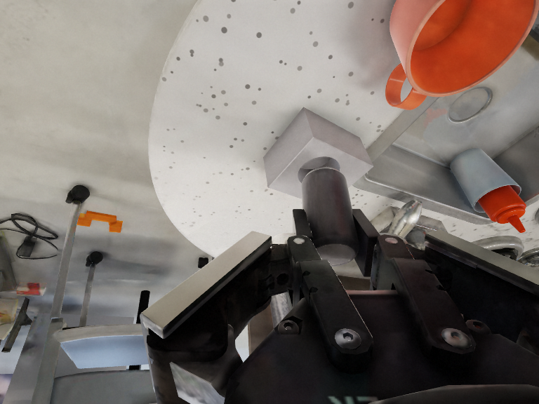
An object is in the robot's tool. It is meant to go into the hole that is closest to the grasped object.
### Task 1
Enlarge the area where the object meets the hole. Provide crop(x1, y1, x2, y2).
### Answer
crop(210, 100, 450, 340)
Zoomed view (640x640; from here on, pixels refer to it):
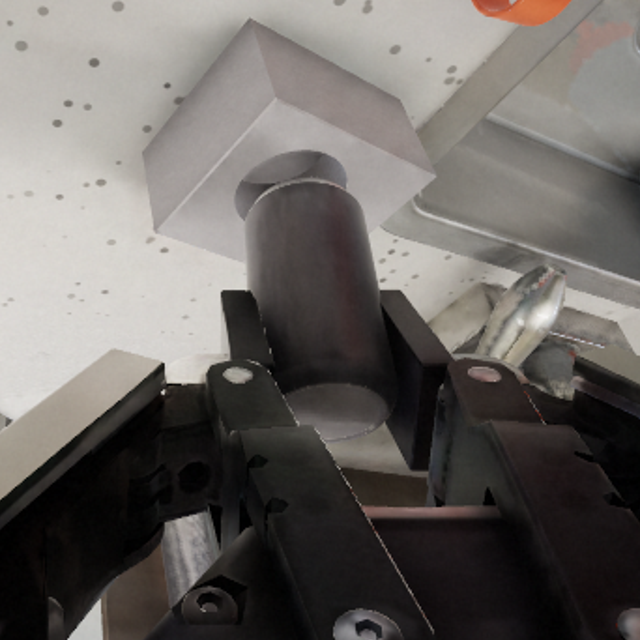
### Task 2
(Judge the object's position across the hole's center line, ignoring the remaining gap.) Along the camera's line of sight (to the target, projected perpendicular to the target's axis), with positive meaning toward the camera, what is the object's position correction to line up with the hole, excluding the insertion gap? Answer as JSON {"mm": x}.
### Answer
{"mm": -15.0}
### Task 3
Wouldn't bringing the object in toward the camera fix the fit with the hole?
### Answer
No
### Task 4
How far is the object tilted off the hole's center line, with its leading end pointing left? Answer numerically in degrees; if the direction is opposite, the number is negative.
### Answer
-7.1
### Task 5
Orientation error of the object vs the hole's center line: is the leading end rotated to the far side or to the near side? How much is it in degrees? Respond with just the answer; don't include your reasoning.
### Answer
5.7° to the far side
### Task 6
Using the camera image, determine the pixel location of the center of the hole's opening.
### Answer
(290, 192)
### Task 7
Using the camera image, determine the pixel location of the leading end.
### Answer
(302, 214)
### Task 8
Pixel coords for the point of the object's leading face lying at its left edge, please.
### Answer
(250, 226)
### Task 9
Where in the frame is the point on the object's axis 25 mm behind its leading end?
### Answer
(312, 296)
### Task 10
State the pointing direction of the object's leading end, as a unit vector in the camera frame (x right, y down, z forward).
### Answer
[0.03, -0.75, 0.66]
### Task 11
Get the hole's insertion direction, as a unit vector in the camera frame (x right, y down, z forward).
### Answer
[-0.12, -0.78, 0.62]
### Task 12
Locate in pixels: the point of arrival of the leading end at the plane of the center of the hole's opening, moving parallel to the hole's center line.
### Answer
(282, 154)
